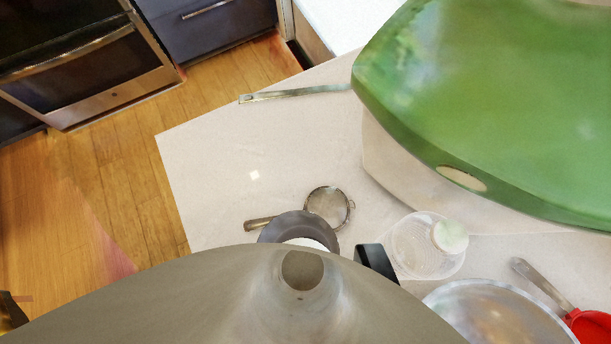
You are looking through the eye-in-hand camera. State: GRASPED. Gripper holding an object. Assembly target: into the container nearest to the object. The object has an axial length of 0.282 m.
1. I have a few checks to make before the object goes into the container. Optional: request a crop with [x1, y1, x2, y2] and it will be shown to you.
[210, 154, 400, 344]
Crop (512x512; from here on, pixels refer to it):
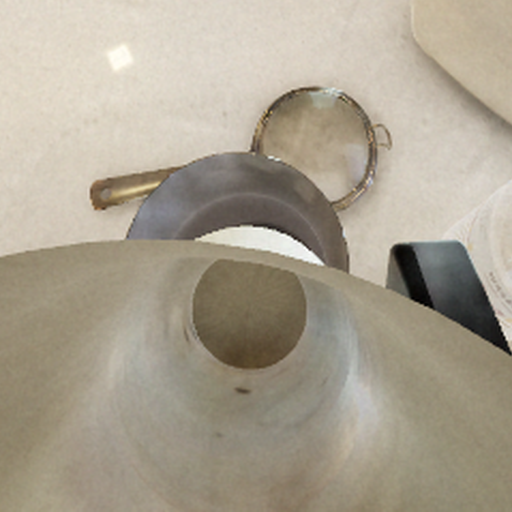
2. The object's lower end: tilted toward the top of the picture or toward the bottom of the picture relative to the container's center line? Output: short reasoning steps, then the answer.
Lower end at [251, 300]
50 mm back along its center line: [251, 309]
If it were straight, that would be at [240, 289]
The difference has a component of 19.9 px toward the bottom of the picture
At about 3.92 px/mm, that's 19.9 / 3.92 = 5.1 mm
Its back end leans asin(5.1 / 50) = 6° that way, so its lower end points toward the top of the picture
Answer: up
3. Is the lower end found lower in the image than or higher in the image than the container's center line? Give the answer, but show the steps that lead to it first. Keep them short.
Lower end at [251, 300], container at [234, 266]
Gap along the axis ≈ 3.8 mm
Pushed straight in, it lands at [252, 301]
Its miss has a component of 35.0 px toward the bottom of the picture
Scale that way ≈ 3.06 px/mm
Offset = 35.0 / 3.06 = 11.4 mm
Answer: lower
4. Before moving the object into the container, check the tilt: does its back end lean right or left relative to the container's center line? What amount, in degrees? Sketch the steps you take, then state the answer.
Lower end at [251, 300]
50 mm back along its center line: [251, 309]
If it were straight, that would be at [240, 289]
The difference has a component of 10.8 px right
At about 3.7 px/mm, that's 10.8 / 3.7 = 2.9 mm
Its back end leans asin(2.9 / 50) = 3° that way, so its lower end points left
Answer: 3° right
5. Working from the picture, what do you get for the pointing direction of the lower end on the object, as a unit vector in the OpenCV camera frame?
[-0.01, 0.28, 0.96]
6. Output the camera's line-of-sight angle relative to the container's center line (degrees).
7
